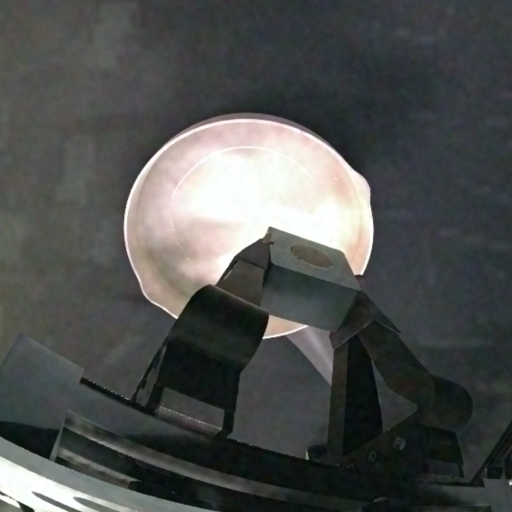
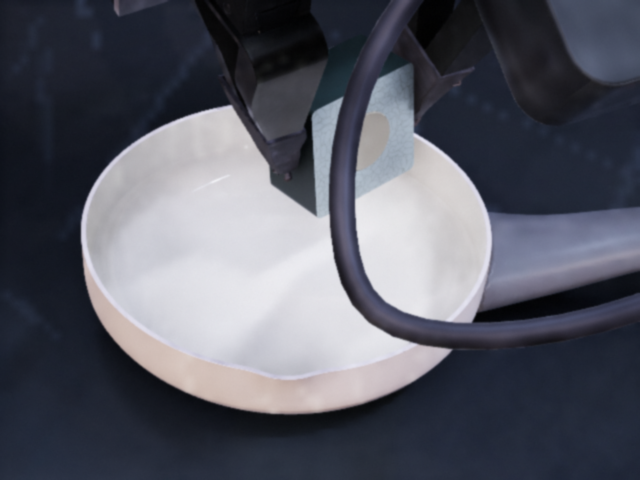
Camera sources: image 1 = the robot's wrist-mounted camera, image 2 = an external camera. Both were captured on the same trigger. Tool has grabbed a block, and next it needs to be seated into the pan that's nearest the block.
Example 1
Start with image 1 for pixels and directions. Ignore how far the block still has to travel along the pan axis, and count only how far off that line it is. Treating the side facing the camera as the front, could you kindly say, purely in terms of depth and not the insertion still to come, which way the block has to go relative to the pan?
Toward the front

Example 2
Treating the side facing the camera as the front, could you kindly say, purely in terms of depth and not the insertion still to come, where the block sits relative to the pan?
Behind it

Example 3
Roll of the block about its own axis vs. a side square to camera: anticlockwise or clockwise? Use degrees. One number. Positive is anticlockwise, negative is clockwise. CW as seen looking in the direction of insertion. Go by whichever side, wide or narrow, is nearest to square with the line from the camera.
-33

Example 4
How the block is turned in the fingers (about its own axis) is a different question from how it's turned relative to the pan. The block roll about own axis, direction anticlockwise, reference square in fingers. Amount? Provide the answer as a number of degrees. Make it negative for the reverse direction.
9

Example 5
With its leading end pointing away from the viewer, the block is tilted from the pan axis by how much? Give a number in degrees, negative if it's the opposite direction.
6

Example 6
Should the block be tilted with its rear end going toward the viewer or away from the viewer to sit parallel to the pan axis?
Away
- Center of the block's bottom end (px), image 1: (297, 258)
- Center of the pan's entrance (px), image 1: (246, 243)
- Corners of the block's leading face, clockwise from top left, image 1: (268, 225), (342, 251), (325, 288), (252, 265)
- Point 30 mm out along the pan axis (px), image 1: (246, 280)
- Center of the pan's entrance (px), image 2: (283, 225)
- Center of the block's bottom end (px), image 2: (342, 177)
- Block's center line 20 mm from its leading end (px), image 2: (340, 120)
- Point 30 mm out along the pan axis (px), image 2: (287, 140)
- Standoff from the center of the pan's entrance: 4 mm
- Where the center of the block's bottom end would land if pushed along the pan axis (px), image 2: (341, 188)
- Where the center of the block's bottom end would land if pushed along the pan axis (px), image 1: (296, 254)
